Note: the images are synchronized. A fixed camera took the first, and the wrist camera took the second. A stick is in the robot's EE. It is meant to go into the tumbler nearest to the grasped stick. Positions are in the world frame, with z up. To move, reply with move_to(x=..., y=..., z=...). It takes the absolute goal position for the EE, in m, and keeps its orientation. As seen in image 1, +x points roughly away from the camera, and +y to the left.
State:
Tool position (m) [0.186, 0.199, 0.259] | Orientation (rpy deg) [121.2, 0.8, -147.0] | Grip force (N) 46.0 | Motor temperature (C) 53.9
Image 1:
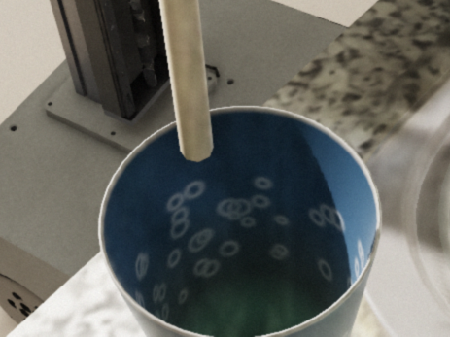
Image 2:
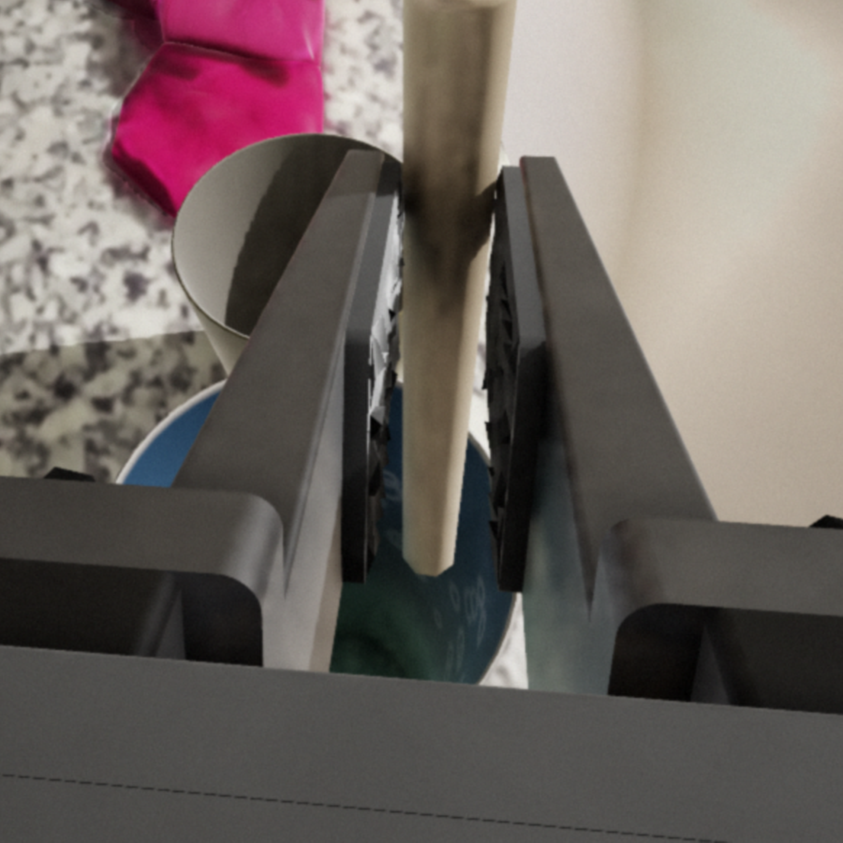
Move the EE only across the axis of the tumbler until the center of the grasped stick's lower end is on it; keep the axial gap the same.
move_to(x=0.164, y=0.186, z=0.259)
